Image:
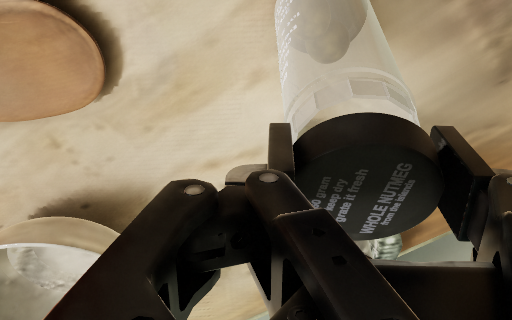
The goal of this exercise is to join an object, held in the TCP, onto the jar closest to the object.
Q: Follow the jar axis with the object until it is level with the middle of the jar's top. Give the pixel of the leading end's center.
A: (357, 161)
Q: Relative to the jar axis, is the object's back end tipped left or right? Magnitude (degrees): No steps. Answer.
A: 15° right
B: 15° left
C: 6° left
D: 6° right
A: C
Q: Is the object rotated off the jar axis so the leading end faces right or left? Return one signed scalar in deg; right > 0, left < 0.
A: 6
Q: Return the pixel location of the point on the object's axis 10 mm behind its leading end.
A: (362, 190)
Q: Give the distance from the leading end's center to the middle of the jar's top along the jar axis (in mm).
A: 2.9 mm
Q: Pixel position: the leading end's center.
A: (359, 167)
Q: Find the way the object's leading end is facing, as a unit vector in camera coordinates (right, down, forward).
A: [0.04, -0.74, 0.67]
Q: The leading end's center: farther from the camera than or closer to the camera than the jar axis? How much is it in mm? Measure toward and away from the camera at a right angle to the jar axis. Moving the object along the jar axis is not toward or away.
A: farther, 6.2 mm
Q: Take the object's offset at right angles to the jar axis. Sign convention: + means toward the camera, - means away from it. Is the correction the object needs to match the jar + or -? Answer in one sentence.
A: The correction is +.
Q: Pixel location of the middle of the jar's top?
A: (355, 148)
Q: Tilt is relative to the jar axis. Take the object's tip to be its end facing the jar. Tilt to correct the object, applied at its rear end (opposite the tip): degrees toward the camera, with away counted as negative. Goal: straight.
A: 3°
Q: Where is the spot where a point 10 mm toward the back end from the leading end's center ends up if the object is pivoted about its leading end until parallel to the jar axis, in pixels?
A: (365, 188)
